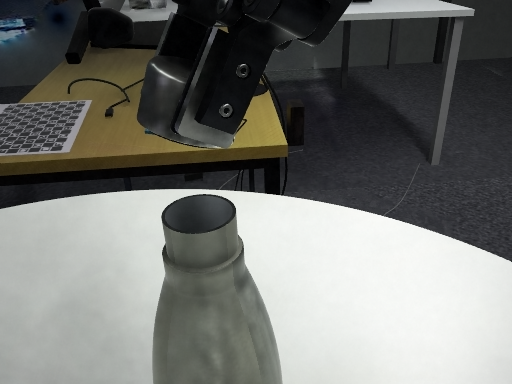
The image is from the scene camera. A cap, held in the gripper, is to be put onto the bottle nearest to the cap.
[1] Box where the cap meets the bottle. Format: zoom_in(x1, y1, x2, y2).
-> zoom_in(80, 90, 310, 320)
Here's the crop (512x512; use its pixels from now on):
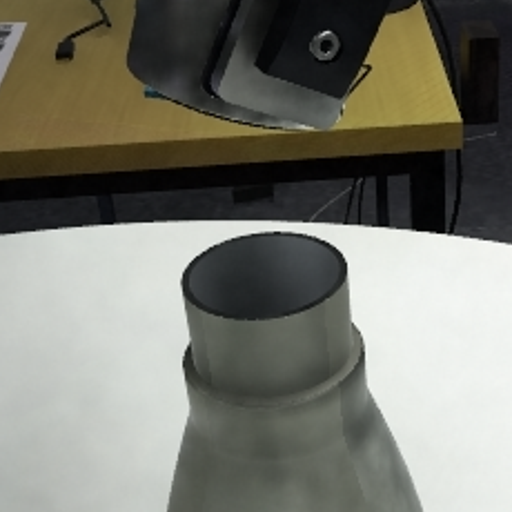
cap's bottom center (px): (234,94)
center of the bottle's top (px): (264,272)
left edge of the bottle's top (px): (179,282)
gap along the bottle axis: 35.1 mm
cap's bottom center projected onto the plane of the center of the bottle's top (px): (253,259)

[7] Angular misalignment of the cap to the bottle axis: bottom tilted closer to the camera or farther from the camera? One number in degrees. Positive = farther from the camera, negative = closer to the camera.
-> -6

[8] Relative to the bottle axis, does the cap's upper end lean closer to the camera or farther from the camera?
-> farther

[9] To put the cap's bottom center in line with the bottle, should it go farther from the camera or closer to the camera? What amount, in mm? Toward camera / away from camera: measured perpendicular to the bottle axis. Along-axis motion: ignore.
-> 5.3 mm closer

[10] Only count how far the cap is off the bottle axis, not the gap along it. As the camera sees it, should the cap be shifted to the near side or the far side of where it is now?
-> the near side

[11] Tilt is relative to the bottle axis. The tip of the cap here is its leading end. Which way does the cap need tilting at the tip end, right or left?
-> Right
